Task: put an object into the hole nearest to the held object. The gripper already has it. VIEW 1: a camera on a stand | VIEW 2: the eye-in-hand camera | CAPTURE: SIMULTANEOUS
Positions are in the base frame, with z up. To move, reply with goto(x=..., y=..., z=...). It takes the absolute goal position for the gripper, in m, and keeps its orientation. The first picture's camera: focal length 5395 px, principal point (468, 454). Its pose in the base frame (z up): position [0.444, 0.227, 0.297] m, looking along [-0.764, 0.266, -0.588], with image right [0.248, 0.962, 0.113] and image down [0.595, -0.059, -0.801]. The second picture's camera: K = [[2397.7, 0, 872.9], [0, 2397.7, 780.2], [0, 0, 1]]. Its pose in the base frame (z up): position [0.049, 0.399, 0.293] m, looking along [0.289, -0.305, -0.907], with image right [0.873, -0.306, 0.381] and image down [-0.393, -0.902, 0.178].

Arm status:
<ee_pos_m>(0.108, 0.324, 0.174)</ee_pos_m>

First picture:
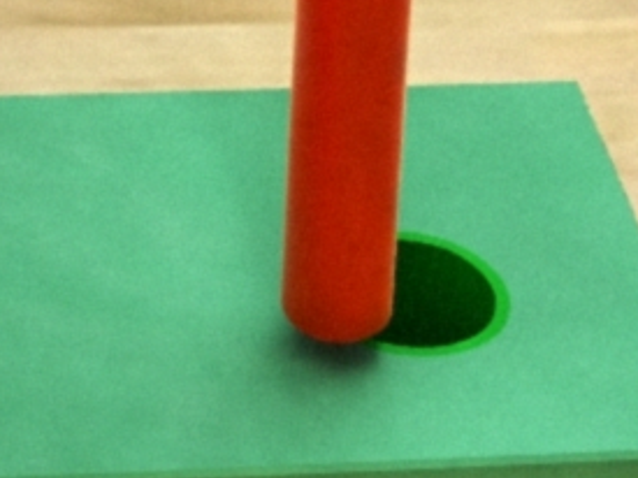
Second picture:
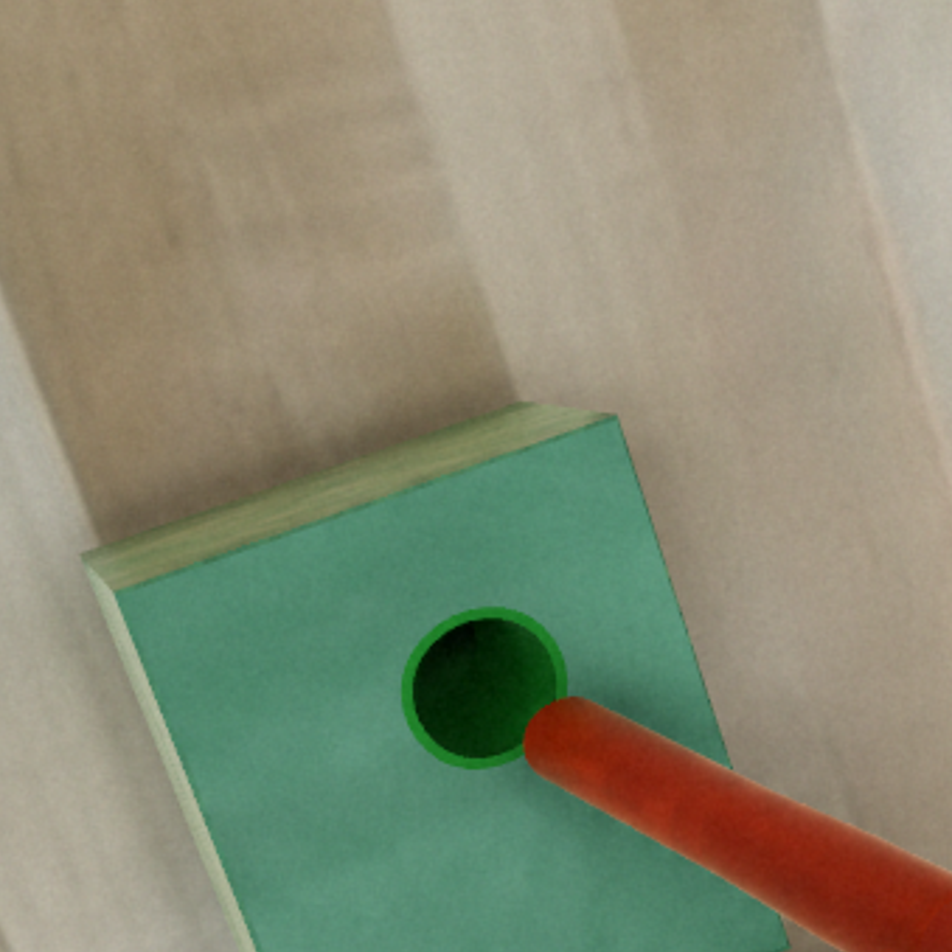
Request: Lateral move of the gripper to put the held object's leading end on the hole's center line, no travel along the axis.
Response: goto(x=0.102, y=0.332, z=0.174)
